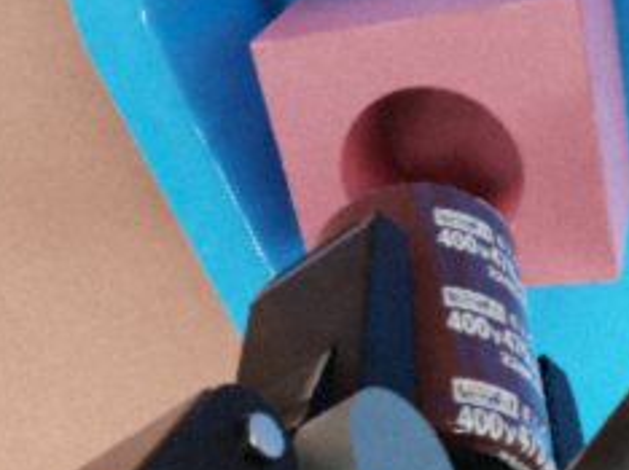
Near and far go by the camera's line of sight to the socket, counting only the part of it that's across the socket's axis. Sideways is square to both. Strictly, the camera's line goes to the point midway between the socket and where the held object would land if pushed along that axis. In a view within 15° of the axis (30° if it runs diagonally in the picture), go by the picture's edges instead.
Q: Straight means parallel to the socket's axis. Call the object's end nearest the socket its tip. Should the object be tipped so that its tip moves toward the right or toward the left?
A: Its tip should move toward the right.
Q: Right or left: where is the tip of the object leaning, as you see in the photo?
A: left
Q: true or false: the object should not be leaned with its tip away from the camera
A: false
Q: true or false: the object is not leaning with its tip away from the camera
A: true
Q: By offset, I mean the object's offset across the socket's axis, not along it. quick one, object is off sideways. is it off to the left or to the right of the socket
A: to the right
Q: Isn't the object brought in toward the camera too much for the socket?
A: Yes
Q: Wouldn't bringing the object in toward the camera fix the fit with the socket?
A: No
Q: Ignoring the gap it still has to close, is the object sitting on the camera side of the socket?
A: Yes
